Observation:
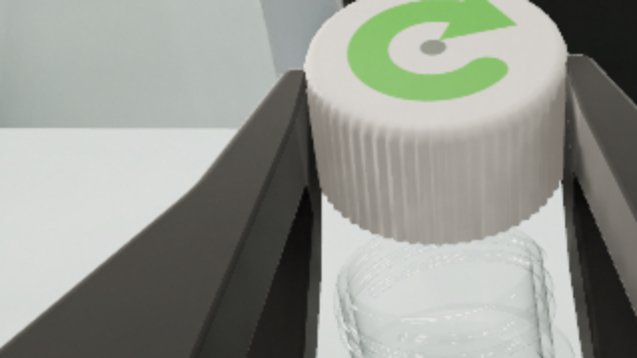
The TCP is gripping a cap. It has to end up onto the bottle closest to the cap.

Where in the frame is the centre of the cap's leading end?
(439, 156)
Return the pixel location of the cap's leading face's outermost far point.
(428, 81)
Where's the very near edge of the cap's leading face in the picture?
(451, 245)
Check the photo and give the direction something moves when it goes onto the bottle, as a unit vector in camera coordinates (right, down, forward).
[0.18, 0.90, 0.39]
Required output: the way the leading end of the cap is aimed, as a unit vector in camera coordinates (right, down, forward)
[0.11, 0.75, 0.65]
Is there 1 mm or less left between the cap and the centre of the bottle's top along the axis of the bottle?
No
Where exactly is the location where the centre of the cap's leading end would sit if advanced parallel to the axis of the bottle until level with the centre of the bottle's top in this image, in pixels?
(456, 263)
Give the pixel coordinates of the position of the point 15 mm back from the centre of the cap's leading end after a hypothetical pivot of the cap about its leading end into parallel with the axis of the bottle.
(421, 45)
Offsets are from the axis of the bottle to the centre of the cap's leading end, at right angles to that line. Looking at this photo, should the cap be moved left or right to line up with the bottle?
It should be moved left.
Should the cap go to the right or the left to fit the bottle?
It should go to the left.
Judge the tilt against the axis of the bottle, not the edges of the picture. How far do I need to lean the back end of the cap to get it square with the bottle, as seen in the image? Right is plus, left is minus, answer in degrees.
-4°
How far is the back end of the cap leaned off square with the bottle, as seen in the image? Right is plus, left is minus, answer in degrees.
4°
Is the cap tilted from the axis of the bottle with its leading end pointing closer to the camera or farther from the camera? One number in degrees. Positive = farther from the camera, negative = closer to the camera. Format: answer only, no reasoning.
+17
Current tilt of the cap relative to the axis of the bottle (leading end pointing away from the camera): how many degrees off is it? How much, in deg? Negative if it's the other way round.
+17
